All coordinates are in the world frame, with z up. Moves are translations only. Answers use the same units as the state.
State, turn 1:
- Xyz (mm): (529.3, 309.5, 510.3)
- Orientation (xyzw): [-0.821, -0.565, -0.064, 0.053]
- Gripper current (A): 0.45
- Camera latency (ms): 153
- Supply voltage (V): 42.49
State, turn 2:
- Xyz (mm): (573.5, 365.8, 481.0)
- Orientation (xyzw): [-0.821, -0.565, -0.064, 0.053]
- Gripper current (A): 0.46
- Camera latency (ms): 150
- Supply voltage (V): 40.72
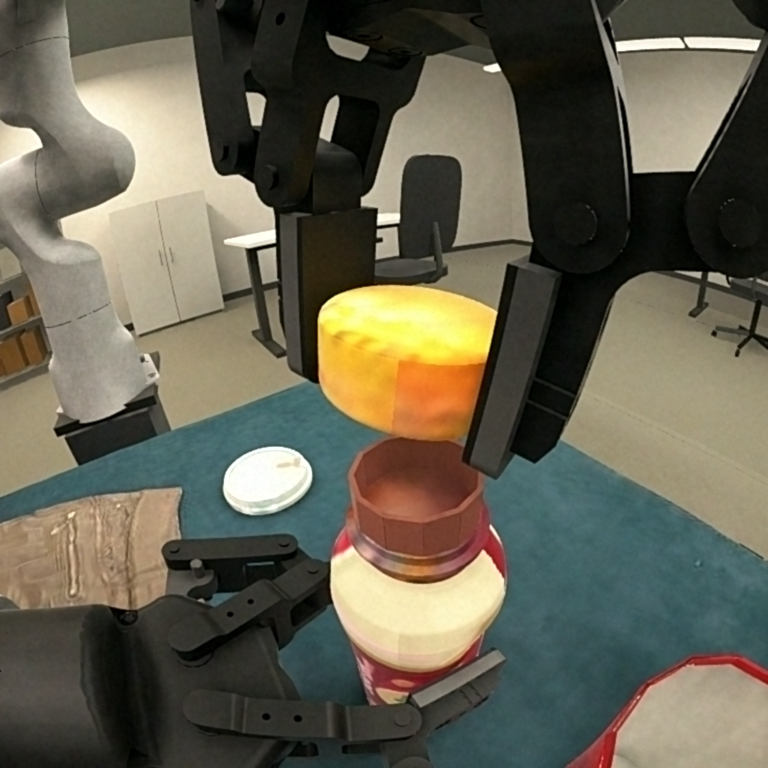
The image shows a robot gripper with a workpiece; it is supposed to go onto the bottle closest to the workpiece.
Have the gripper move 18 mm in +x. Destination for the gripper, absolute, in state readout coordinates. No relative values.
(591.5, 365.8, 481.0)

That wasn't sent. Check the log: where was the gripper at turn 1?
(529.3, 309.5, 510.3)

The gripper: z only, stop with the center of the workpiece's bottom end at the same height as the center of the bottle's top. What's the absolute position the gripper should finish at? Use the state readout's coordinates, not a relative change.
(573.5, 365.8, 457.9)
